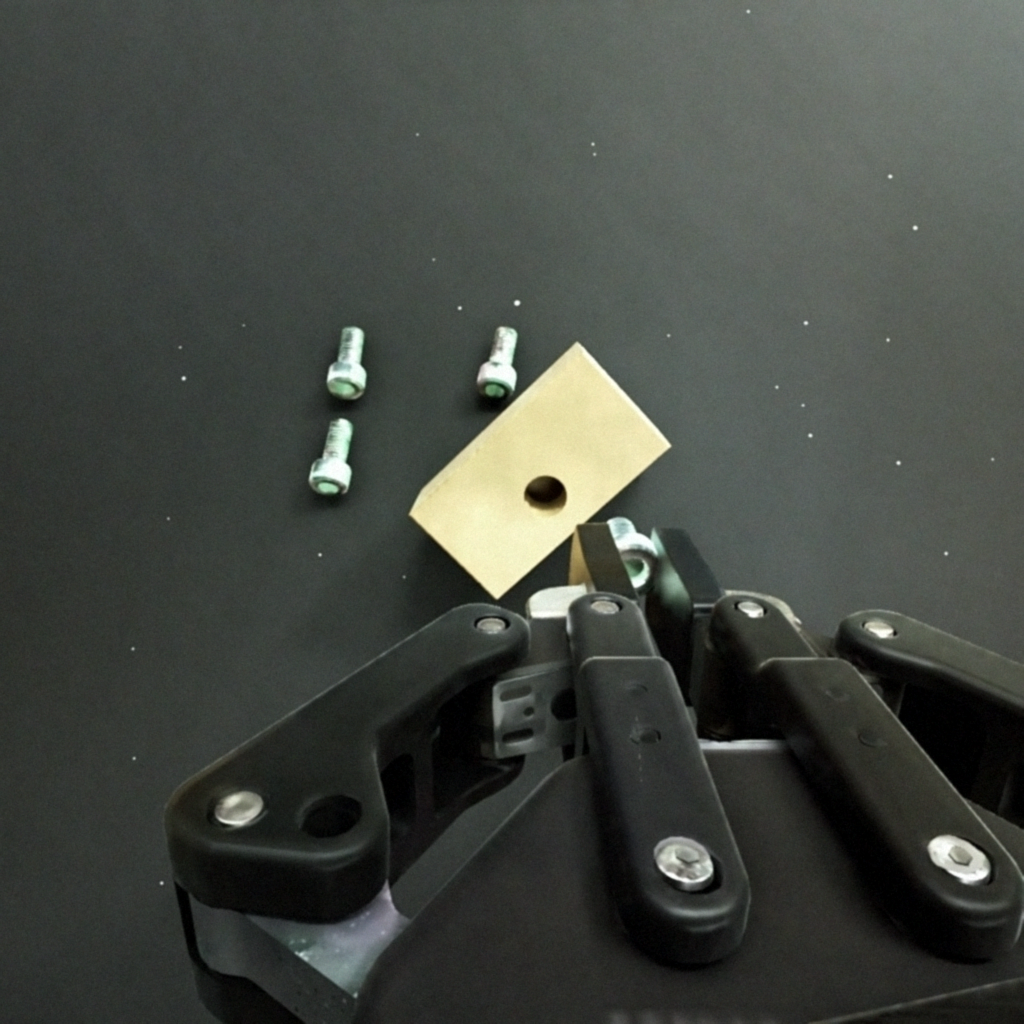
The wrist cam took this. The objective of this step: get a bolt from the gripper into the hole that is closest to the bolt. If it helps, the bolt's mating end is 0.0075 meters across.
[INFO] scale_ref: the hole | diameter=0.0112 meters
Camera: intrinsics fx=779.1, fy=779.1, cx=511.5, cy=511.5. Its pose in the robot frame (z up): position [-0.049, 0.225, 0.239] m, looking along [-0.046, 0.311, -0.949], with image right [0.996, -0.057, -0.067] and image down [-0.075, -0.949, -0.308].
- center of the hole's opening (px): (545, 496)
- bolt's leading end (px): (618, 532)
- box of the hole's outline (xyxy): [523, 475, 567, 517]
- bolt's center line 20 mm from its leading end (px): (630, 565)
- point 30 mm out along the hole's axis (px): (548, 533)
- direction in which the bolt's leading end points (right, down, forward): [0.00, -0.32, 0.95]
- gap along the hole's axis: 18.0 mm
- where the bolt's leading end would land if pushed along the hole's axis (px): (610, 510)
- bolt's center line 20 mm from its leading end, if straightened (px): (628, 562)

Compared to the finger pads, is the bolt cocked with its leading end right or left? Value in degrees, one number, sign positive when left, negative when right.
-2

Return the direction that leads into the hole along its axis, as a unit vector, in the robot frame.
[0.00, 0.57, -0.82]

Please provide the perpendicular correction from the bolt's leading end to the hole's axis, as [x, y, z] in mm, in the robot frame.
[-16.6, 4.2, 2.9]

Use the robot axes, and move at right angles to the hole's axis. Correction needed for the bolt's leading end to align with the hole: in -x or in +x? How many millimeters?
-x, 16.6 mm

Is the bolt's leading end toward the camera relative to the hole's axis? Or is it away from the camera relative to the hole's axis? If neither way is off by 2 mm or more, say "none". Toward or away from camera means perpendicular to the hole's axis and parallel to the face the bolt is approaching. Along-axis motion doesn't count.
away

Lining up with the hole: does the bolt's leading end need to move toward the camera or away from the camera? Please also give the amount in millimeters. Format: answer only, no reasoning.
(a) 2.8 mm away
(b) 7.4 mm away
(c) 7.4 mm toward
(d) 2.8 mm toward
c

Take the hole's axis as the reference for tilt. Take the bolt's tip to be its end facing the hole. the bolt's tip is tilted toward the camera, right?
yes

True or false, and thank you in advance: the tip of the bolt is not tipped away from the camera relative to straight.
True

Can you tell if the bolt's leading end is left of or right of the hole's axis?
right
